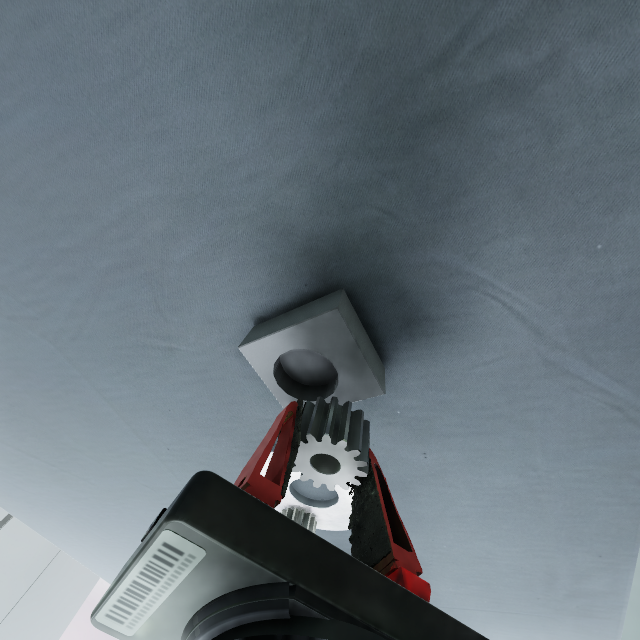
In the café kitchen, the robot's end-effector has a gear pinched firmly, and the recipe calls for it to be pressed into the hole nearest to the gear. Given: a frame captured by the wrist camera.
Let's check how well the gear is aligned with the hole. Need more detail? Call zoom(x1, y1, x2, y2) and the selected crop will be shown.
zoom(230, 270, 430, 470)
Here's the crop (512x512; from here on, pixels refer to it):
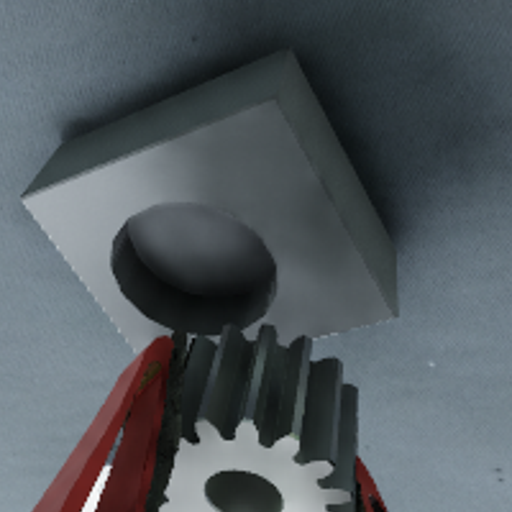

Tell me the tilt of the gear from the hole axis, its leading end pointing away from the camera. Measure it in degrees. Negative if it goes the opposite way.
1

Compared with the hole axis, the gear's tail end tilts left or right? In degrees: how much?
Left, 1°

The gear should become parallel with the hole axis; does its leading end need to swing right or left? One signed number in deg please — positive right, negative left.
-1

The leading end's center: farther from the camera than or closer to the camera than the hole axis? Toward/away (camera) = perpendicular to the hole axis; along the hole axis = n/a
Farther

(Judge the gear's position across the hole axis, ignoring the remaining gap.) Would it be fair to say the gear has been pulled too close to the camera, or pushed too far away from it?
pushed
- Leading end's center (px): (263, 394)
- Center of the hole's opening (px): (192, 272)
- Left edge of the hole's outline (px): (110, 250)
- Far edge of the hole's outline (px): (180, 332)
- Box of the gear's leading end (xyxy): [172, 321, 358, 459]
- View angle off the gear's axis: 48°
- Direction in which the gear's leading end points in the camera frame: [0.19, -0.46, 0.87]
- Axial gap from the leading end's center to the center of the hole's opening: 27 mm
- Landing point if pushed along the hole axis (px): (278, 308)
